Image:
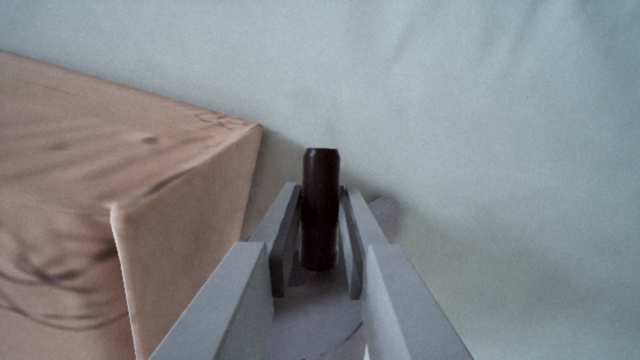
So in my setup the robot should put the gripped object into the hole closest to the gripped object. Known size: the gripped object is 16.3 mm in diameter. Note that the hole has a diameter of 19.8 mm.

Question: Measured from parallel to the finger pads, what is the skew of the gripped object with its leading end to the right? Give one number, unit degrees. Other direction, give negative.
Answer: -1
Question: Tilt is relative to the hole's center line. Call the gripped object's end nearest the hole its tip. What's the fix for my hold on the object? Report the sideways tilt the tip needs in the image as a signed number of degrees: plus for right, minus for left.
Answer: 2°
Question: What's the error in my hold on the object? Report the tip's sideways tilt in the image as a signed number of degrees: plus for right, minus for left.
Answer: -2°
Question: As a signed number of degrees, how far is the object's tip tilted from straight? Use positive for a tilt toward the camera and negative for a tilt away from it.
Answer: +12°
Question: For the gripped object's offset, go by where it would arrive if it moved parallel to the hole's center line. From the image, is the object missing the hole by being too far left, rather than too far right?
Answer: No
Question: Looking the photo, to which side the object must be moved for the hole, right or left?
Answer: Left
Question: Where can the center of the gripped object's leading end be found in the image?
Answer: [318, 259]
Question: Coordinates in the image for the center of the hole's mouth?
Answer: [295, 266]
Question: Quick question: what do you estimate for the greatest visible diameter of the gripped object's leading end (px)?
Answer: 39 px
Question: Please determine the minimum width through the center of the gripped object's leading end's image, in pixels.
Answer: 22 px
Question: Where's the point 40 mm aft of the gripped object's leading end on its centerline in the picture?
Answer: [321, 166]
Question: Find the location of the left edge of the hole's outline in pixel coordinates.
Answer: [271, 268]
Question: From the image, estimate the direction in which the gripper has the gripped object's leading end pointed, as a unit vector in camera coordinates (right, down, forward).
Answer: [-0.03, 0.98, 0.18]
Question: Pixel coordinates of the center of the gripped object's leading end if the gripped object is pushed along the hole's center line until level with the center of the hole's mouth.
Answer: [318, 266]
